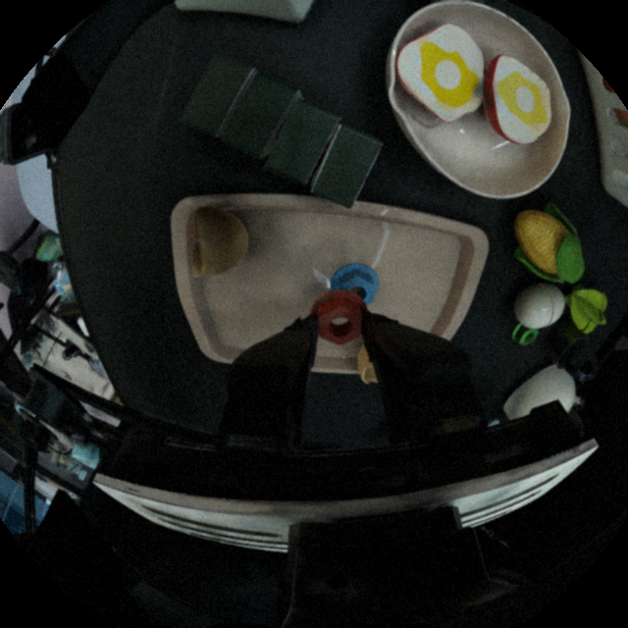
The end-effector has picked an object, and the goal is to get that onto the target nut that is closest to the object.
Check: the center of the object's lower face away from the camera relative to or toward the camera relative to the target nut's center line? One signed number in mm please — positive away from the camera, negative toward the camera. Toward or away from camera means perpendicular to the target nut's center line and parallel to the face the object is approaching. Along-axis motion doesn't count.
-3

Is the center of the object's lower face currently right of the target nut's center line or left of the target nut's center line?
left

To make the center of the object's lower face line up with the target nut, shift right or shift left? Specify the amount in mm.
13 mm right

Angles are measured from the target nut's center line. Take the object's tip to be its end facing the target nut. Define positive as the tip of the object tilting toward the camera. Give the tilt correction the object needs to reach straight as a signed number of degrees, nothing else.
6

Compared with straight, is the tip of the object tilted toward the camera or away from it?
The tip is tilted 6° away from the camera.
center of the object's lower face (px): (339, 314)
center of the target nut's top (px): (356, 294)
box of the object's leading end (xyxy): [310, 288, 367, 336]
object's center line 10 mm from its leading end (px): (340, 324)
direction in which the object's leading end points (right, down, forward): [0.02, -0.55, 0.83]
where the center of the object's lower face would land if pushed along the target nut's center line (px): (337, 293)
